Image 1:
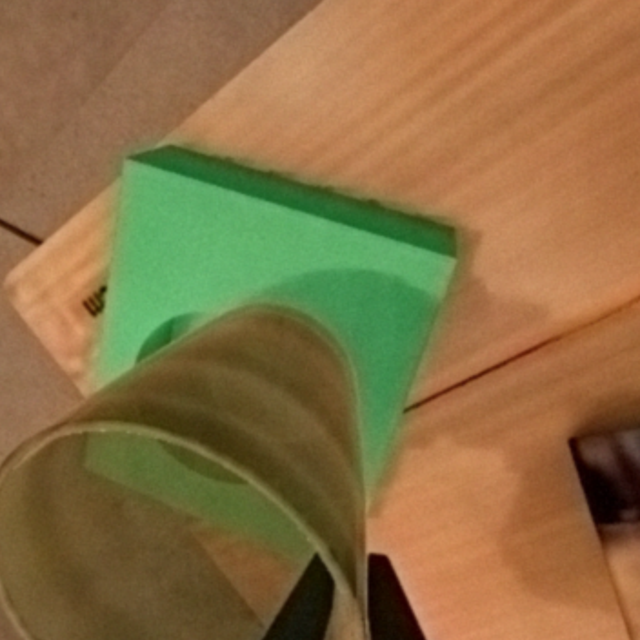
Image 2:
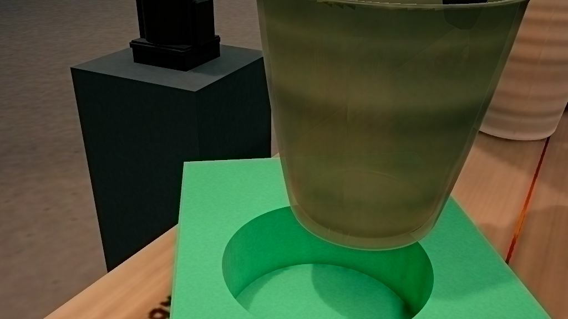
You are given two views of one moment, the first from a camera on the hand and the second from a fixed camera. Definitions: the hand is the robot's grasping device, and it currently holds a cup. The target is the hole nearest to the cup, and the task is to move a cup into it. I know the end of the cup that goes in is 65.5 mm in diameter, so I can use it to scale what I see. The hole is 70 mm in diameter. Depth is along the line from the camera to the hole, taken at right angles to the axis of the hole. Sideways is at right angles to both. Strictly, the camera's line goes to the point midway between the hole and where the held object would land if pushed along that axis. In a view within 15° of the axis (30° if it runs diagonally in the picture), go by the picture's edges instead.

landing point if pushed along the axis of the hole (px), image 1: (280, 367)
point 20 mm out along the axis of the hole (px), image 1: (196, 436)
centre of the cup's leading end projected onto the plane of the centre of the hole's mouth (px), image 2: (360, 219)

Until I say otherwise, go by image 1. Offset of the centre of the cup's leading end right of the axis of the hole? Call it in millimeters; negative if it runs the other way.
11.7

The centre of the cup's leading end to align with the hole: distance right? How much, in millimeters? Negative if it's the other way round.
-11.7

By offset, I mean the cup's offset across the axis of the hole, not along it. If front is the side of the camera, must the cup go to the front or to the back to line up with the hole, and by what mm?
To the back, 26.0 mm.
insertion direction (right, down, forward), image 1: [0.27, -0.25, 0.93]
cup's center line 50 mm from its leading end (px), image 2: (376, 81)
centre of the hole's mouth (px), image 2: (326, 259)
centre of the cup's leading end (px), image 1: (276, 374)
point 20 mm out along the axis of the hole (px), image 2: (330, 209)
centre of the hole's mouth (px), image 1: (220, 401)
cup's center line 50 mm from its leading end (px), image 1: (218, 483)
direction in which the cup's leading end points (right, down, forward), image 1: [0.27, -0.26, 0.93]

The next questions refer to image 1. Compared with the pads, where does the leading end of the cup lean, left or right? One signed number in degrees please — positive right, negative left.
7
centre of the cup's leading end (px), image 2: (361, 208)
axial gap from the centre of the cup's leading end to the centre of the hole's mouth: 4.7 mm

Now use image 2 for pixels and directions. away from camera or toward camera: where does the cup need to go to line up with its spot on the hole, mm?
toward camera, 26.4 mm

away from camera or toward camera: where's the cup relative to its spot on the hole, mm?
away from camera, 26.4 mm
